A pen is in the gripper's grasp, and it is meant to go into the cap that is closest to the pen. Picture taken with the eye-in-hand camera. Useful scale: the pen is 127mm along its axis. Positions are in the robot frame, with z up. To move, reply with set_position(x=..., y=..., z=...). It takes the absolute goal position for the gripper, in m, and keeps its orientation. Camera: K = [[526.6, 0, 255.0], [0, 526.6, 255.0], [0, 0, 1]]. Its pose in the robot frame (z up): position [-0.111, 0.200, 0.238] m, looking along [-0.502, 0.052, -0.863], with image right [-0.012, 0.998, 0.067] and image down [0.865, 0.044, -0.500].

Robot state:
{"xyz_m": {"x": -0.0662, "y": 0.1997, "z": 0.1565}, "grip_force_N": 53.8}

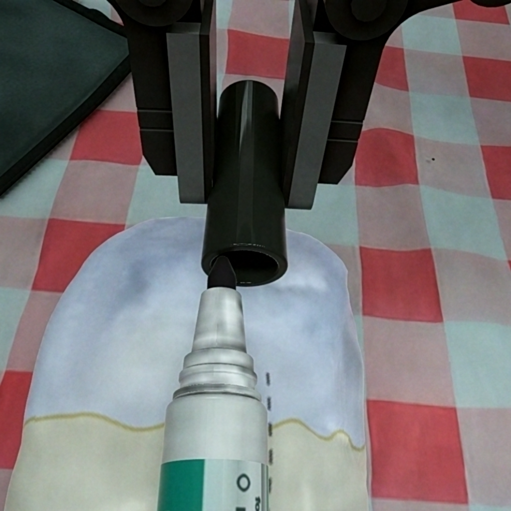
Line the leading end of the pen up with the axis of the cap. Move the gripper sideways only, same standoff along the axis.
set_position(x=-0.0662, y=0.2038, z=0.1527)
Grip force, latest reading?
53.8 N
